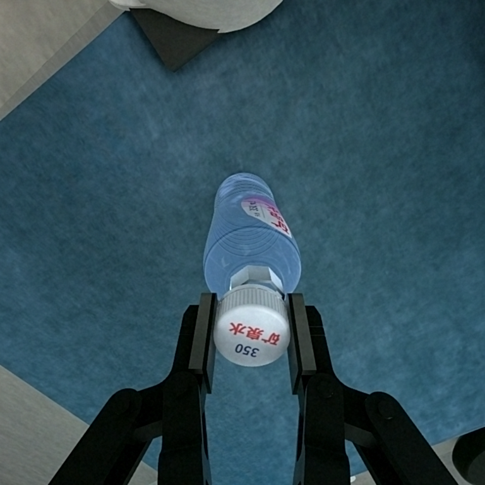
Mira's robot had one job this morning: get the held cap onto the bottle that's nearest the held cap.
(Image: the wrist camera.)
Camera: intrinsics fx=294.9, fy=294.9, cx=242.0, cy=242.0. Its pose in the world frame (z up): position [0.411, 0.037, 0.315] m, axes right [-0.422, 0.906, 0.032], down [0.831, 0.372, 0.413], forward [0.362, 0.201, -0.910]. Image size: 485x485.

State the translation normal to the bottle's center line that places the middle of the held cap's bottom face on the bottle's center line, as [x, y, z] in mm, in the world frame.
[-4.3, 1.0, 0.0]
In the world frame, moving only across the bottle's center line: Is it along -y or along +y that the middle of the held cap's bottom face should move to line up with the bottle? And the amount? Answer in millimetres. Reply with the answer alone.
+y, 1.0 mm
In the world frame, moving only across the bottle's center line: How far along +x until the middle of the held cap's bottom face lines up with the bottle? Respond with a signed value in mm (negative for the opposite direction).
-4.3
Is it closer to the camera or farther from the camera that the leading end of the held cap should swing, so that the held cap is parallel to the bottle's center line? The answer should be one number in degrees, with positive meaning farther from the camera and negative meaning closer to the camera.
-2
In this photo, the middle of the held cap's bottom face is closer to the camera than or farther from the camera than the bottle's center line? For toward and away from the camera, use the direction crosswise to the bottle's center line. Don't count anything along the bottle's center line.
farther
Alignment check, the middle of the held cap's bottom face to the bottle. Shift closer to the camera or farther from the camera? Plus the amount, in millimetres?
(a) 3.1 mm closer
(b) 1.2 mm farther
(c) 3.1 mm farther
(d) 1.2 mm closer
a
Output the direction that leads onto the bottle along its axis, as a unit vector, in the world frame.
[0.00, 0.00, -1.00]
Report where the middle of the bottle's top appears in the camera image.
(256, 302)
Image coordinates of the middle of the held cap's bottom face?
(251, 313)
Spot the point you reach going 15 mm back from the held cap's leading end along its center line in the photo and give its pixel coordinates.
(251, 335)
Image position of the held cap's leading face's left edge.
(216, 316)
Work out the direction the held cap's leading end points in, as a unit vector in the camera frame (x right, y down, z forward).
[0.02, -0.39, 0.92]
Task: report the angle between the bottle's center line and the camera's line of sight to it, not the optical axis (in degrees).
36°
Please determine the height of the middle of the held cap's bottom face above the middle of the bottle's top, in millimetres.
3.8 mm
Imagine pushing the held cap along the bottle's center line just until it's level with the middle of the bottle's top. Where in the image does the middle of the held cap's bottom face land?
(251, 308)
